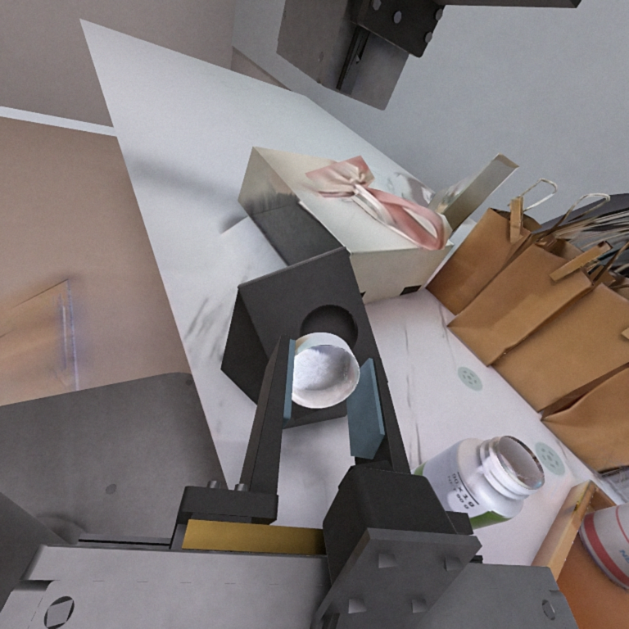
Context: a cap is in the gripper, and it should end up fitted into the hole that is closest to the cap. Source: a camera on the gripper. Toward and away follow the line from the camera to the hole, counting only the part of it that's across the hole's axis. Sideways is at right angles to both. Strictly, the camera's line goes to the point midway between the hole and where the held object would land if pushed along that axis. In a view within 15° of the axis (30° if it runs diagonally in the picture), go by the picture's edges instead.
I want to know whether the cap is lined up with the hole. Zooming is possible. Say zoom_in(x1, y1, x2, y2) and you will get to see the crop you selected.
zoom_in(260, 280, 460, 480)
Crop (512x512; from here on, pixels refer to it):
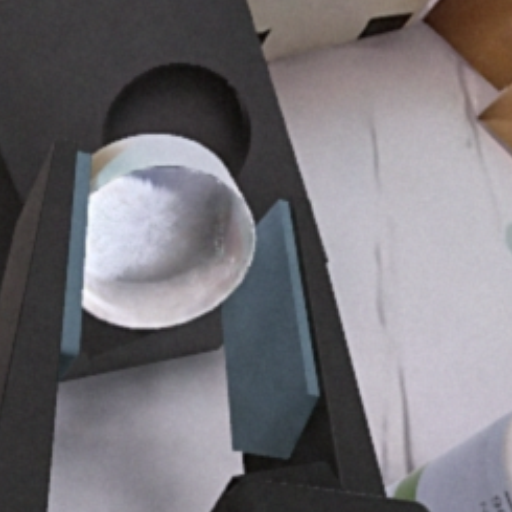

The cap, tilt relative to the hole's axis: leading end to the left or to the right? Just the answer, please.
Right

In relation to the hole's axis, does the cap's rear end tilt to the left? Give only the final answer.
Yes

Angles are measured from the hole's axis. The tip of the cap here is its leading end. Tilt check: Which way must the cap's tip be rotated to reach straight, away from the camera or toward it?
The tip must be rotated 11° away from the camera.

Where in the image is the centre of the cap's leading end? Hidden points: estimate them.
(148, 211)

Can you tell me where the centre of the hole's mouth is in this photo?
(177, 138)

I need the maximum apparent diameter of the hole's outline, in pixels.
153

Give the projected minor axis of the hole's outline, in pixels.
144

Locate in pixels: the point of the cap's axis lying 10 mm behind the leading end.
(155, 240)

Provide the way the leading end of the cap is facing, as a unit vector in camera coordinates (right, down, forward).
[-0.13, -0.43, 0.90]

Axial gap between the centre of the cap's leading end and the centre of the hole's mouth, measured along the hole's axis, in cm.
3.81 cm

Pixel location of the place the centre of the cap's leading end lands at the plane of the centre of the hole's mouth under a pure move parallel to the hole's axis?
(125, 157)

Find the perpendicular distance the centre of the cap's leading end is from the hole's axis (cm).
1.46

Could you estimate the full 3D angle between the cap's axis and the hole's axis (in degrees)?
13
